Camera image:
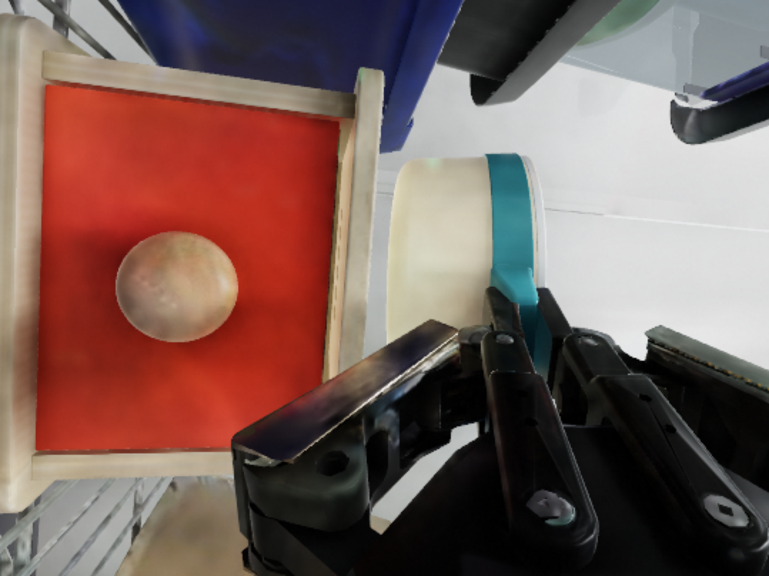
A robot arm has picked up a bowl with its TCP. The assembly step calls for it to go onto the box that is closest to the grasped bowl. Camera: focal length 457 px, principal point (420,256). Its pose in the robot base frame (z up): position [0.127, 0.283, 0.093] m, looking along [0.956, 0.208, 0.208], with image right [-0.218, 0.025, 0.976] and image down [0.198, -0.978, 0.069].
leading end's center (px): (398,278)
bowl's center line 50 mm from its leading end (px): (497,281)
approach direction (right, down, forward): [-0.98, -0.07, -0.21]
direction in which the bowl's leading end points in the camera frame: [-1.00, -0.03, 0.04]
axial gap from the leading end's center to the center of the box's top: 0.0219 m
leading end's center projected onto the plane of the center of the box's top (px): (354,276)
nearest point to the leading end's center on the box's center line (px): (398,272)
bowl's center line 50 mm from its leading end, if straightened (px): (491,284)
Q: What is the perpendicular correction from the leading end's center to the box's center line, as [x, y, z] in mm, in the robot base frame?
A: [-0.3, 3.4, 0.0]
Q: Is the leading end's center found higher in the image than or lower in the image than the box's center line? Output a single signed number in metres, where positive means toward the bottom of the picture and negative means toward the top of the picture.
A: 0.0034
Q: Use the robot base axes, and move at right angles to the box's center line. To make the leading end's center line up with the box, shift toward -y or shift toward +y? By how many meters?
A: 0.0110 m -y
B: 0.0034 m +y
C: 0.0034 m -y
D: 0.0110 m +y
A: B
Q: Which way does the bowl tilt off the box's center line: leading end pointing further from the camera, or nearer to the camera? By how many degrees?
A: further, 14°
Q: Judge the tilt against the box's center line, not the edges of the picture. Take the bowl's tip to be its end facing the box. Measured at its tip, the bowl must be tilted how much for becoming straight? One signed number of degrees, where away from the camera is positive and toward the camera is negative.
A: -14°
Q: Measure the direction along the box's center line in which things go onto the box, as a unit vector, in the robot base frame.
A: [0.00, 0.00, -1.00]
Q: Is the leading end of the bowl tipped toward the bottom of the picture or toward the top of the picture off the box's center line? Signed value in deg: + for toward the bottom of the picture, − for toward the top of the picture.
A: 2
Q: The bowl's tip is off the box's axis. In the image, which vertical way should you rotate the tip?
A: Up
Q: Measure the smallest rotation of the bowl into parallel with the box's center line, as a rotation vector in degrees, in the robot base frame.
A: [-1, 14, 0]
